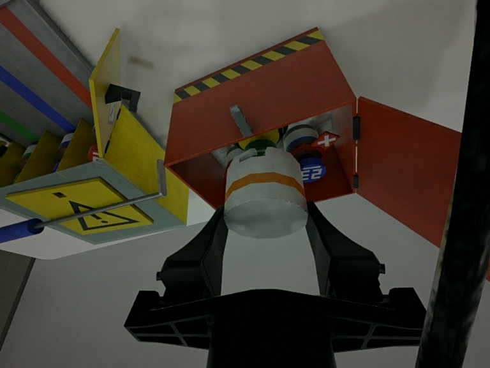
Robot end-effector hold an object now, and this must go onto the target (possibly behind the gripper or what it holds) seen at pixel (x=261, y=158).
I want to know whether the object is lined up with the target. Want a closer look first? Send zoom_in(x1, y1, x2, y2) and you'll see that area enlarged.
zoom_in(200, 110, 330, 240)
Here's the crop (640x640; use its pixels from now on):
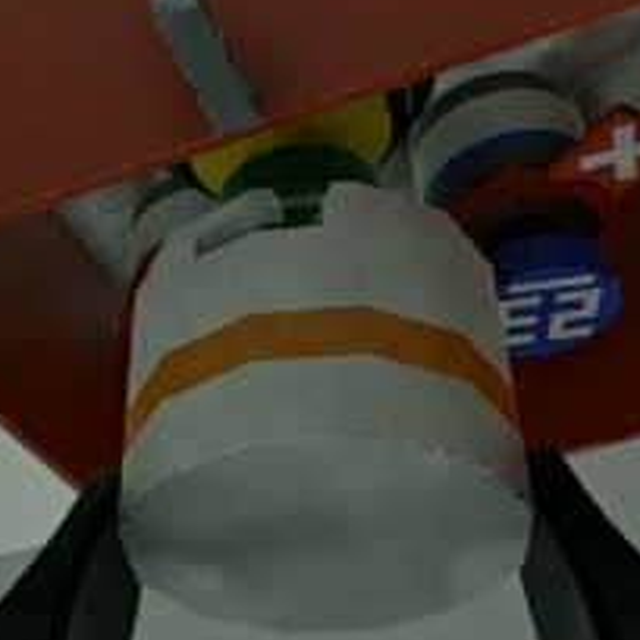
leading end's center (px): (313, 309)
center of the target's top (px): (304, 240)
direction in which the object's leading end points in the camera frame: [0.01, -0.80, 0.61]
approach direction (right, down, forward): [-0.07, -0.83, 0.56]
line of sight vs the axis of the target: 50°
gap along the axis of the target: 20 mm
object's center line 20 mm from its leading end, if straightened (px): (327, 403)
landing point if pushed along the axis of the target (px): (301, 223)
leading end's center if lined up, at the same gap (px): (317, 325)
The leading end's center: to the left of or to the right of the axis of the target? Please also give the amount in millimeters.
0 mm
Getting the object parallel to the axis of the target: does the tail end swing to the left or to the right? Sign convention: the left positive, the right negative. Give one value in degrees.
-4
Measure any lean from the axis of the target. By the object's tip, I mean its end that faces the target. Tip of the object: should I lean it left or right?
Left.
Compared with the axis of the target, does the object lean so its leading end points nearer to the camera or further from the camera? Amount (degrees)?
further, 4°
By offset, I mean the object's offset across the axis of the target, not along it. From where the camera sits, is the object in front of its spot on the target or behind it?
in front
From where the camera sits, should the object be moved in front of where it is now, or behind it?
behind
